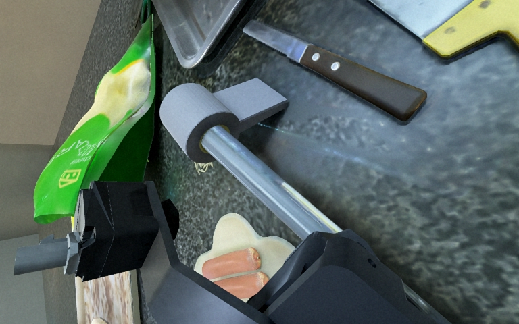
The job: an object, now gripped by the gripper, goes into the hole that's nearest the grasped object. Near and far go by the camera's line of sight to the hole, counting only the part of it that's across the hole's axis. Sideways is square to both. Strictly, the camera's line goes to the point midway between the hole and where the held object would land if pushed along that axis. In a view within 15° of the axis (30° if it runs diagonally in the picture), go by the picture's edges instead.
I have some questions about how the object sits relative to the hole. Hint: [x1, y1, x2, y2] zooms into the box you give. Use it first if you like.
[190, 90, 320, 220]
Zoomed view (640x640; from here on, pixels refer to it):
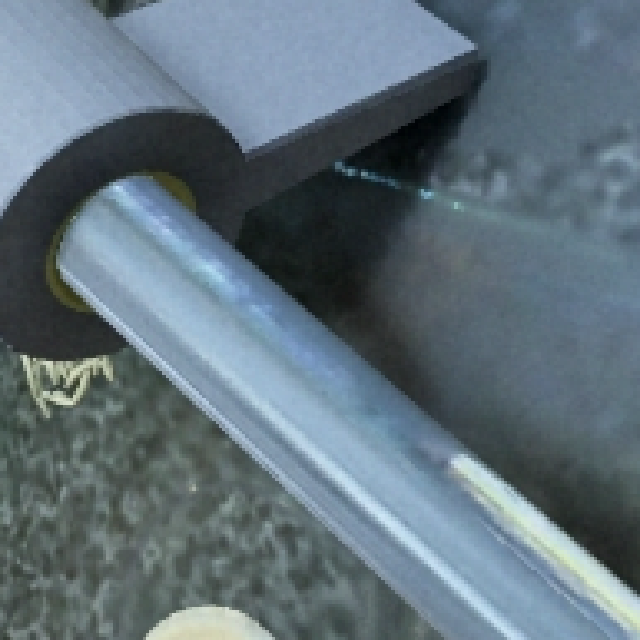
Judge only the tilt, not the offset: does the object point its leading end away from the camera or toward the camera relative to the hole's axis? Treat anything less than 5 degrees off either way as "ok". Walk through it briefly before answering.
If it were straight, the object would be seen about 49° from end-on
It's seen about 59° from end-on
Its tail end leans 59 - 49 = 10° away from the camera, so its leading end points toward the camera
=> toward
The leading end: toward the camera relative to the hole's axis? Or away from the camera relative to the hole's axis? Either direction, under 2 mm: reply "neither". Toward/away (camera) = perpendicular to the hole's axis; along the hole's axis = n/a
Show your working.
Leading end at [110, 231], hole at [124, 244]
Gap along the axis ≈ 3.2 mm
Pushed straight in, it lands at [101, 220]
Its miss has a component of 33.2 px toward the camera
Scale that way ≈ 3.8 px/mm
Offset = 33.2 / 3.8 = 8.7 mm
=> toward
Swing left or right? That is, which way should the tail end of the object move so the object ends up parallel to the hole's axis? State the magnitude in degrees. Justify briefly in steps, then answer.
Leading end at [110, 231]
50 mm back along its center line: [316, 415]
If it were straight, that would be at [282, 419]
The difference has a component of 28.5 px right
At about 6.46 px/mm, that's 28.5 / 6.46 = 4.4 mm
Its tail end leans asin(4.4 / 50) = 5° that way, so its leading end points left
=> left, 5 degrees
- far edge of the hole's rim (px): [157, 280]
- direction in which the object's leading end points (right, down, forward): [-0.72, -0.62, 0.30]
